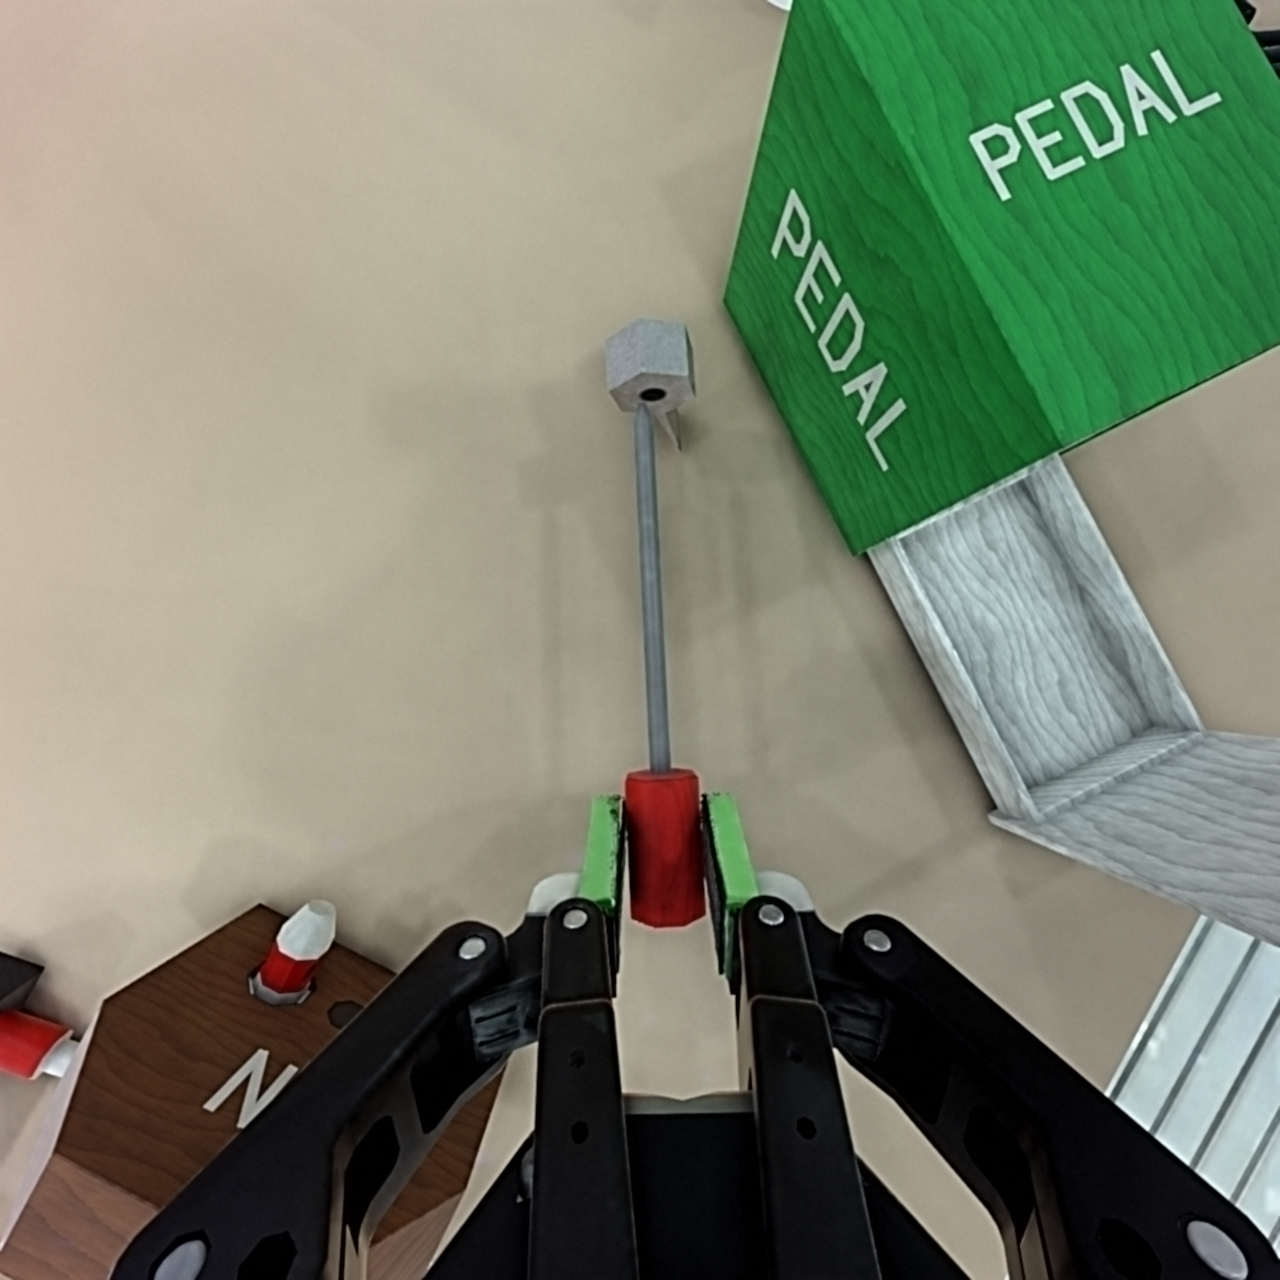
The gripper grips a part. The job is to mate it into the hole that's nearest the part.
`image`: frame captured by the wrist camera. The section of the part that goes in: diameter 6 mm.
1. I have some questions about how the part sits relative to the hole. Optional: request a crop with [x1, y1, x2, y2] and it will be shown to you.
[570, 380, 740, 550]
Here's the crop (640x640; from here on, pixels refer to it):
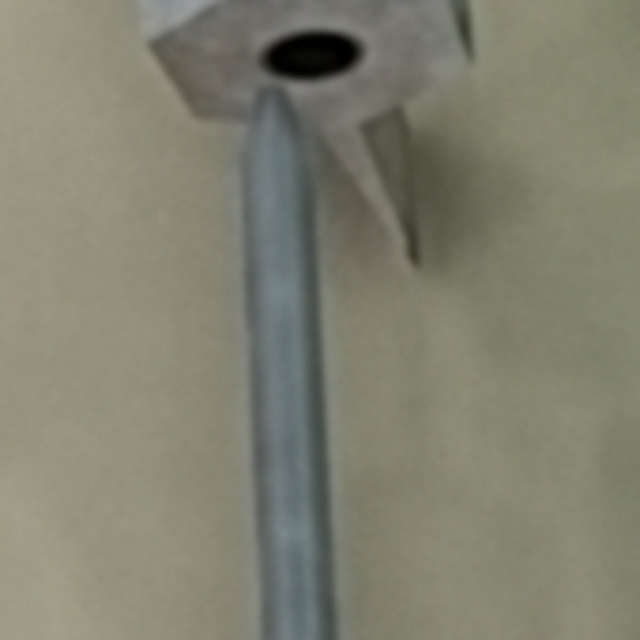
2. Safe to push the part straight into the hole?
Not yet. Shift the part 0.34 cm to the right and 0.20 cm away from the viewer. Then push it straight in.
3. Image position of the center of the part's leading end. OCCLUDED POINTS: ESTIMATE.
(271, 88)
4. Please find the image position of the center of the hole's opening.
(312, 56)
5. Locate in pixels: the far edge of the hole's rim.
(313, 78)
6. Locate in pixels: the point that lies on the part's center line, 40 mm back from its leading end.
(296, 593)
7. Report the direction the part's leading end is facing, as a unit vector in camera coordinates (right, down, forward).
[-0.05, -1.00, 0.08]
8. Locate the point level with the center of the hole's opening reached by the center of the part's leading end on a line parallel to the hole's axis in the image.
(268, 47)
